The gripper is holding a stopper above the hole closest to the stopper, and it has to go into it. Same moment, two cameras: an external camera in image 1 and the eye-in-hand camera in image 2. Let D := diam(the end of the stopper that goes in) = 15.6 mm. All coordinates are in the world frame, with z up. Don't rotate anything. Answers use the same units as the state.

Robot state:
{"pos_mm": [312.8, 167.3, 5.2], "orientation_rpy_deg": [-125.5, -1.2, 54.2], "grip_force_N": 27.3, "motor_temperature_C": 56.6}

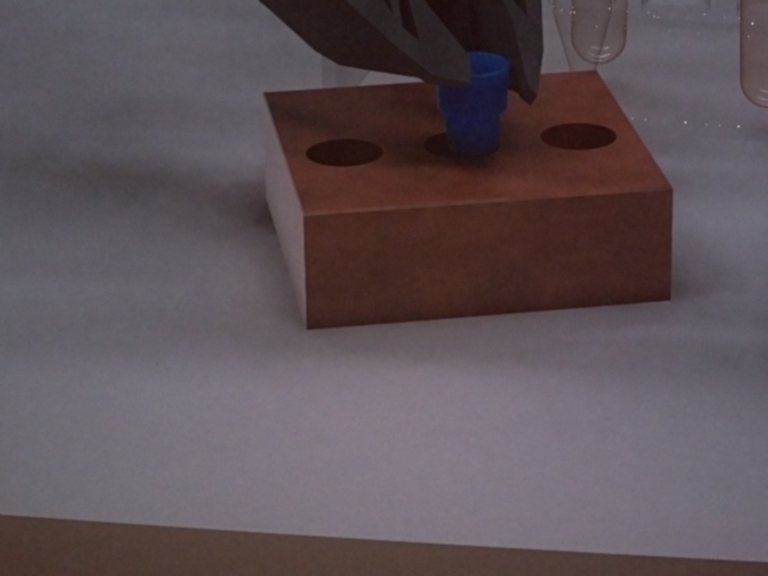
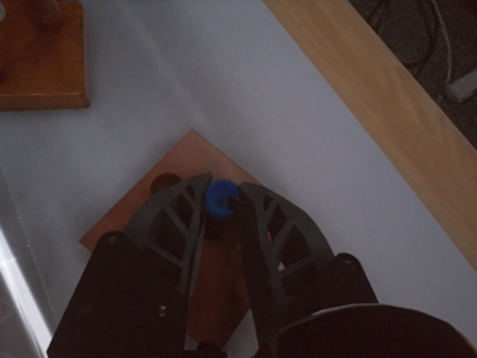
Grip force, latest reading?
27.3 N
